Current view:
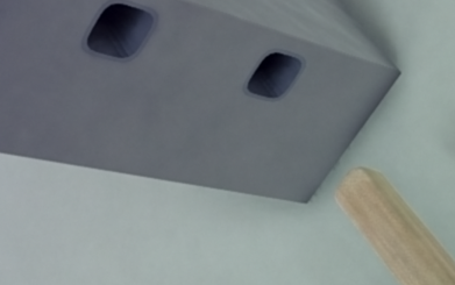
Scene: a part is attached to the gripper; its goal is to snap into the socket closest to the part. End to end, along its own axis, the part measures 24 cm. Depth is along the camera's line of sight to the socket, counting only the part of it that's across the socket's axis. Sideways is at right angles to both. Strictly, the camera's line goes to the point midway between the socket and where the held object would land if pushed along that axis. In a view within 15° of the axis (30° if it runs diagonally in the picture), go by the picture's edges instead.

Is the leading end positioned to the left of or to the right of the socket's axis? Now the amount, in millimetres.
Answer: 0.1 mm left

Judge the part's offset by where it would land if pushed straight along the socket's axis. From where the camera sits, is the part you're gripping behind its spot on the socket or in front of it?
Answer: In front
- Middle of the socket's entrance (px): (274, 75)
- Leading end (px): (354, 180)
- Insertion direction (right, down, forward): [-0.52, -0.65, 0.56]
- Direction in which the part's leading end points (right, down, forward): [-0.53, -0.64, 0.56]
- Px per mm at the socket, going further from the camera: 3.8
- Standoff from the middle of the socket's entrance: 32.0 mm
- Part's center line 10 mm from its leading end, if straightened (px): (387, 223)
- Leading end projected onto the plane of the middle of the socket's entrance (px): (263, 61)
